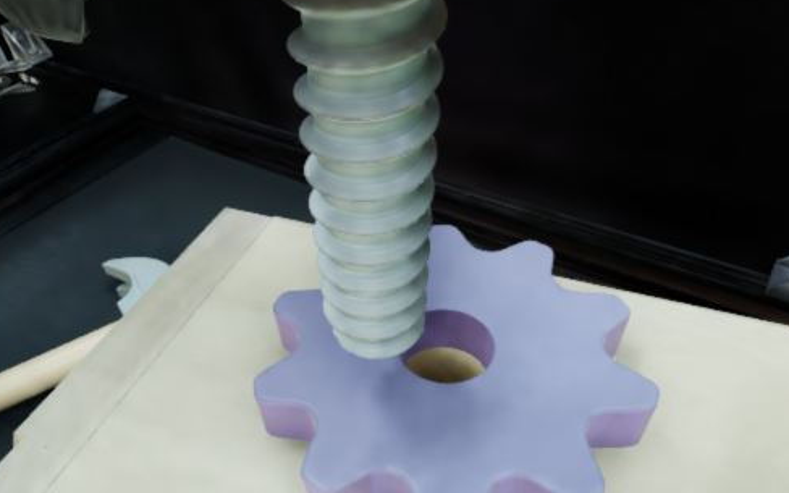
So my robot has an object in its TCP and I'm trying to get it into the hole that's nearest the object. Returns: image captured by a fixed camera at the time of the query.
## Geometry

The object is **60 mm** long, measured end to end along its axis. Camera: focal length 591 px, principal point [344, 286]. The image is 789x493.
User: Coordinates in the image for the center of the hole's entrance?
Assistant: [445, 343]
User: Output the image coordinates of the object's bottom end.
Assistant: [378, 324]
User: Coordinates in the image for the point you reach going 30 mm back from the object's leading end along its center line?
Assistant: [372, 106]
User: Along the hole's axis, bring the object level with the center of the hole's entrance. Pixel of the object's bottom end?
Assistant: [382, 378]
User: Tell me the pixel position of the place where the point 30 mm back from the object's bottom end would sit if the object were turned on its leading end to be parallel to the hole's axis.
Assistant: [360, 89]
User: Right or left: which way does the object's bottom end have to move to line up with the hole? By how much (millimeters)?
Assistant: Right, 8.6 mm
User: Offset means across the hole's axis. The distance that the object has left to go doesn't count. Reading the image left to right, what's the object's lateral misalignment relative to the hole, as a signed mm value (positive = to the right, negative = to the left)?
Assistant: -8.6 mm
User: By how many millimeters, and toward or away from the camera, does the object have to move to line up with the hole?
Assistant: 6.0 mm away from the camera.
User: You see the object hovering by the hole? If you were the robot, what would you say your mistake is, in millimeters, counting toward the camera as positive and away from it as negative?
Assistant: +6.0 mm
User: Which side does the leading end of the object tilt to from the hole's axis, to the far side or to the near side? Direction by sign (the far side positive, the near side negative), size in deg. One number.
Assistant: 5
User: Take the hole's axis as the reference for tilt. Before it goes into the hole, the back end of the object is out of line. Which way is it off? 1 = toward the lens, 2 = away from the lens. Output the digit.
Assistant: 1
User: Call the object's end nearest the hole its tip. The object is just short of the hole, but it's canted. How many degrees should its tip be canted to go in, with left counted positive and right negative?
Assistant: -2°
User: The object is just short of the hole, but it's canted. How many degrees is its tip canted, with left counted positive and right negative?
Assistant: +2°
